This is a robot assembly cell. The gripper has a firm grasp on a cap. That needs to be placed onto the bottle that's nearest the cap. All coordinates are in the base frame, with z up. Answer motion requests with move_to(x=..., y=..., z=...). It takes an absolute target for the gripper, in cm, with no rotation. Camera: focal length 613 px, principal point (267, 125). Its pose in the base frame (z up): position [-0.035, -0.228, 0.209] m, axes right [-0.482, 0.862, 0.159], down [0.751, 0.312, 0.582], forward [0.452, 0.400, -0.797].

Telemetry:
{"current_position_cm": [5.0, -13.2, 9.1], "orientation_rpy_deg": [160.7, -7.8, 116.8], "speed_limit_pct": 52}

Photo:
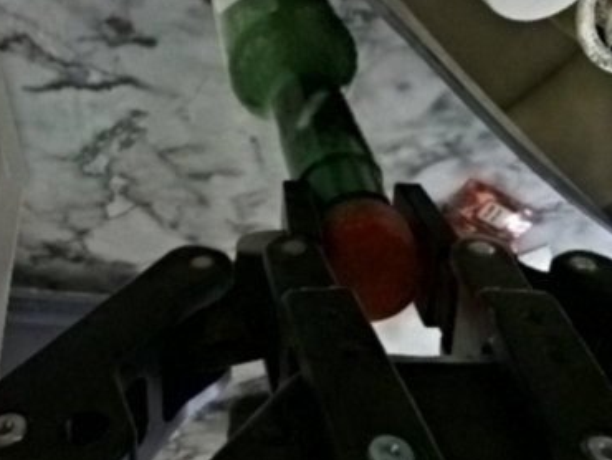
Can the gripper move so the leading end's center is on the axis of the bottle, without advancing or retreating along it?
move_to(x=5.0, y=-13.2, z=9.1)
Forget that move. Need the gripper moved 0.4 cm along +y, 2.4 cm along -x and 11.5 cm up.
move_to(x=2.6, y=-12.8, z=20.6)
